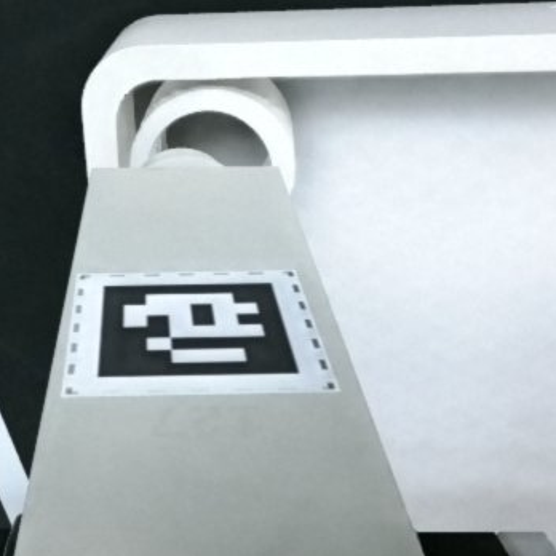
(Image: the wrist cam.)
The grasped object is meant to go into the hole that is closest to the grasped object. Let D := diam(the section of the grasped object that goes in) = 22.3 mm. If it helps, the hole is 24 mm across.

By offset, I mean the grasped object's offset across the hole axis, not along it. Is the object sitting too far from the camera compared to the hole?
Yes
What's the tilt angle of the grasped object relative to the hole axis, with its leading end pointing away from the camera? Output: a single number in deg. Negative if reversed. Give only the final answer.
2
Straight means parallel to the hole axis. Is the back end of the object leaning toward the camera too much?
Yes
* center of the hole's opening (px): (209, 171)
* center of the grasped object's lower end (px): (180, 196)
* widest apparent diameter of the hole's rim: 124 px
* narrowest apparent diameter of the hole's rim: 116 px
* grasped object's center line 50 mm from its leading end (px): (189, 323)
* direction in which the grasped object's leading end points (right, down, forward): [0.01, -0.46, 0.89]
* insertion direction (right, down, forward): [0.12, -0.47, 0.88]
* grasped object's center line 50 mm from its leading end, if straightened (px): (150, 324)
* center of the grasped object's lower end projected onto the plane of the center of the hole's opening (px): (183, 185)
